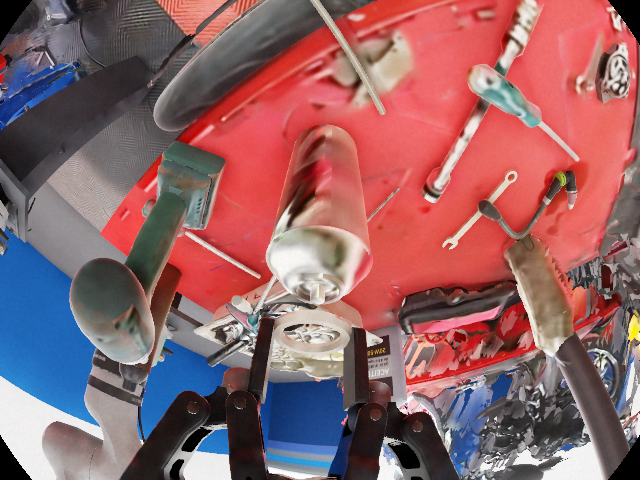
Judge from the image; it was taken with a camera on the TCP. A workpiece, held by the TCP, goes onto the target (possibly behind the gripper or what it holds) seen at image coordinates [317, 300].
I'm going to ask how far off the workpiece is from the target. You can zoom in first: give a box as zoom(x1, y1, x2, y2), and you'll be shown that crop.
zoom(250, 270, 370, 390)
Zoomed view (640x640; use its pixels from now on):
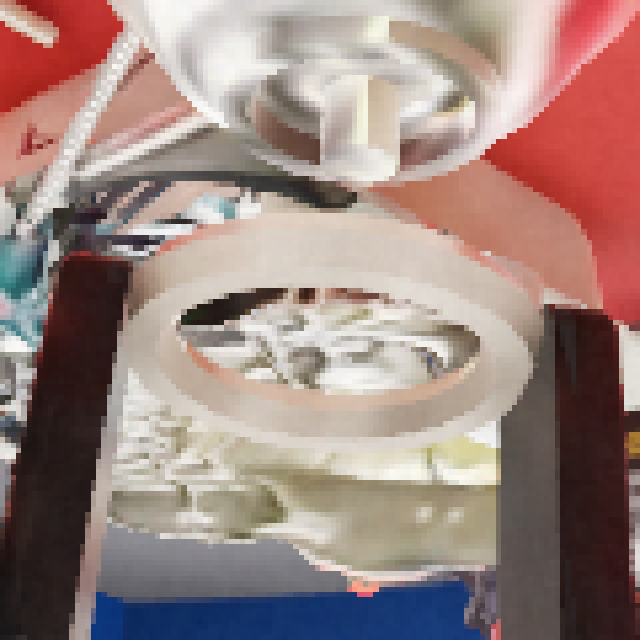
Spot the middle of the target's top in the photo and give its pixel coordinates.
(358, 164)
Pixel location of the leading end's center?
(330, 320)
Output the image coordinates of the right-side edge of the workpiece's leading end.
(538, 331)
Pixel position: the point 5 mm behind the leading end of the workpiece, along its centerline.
(326, 366)
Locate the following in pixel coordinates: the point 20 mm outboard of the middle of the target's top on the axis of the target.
(349, 342)
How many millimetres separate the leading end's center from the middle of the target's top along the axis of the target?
18.8 mm
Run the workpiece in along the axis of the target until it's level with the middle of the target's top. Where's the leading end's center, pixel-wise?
(340, 151)
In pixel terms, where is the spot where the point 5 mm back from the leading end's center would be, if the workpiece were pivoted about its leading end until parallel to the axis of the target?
(327, 368)
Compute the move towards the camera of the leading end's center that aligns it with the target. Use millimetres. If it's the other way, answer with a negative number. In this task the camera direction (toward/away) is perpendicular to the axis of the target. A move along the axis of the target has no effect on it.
-2.5
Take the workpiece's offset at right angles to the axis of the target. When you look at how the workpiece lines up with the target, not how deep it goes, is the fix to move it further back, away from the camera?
Yes
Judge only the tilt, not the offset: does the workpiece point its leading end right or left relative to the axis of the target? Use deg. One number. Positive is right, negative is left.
0.7
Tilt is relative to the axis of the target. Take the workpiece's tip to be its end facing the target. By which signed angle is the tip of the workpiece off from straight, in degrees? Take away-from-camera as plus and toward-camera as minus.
+6.6°
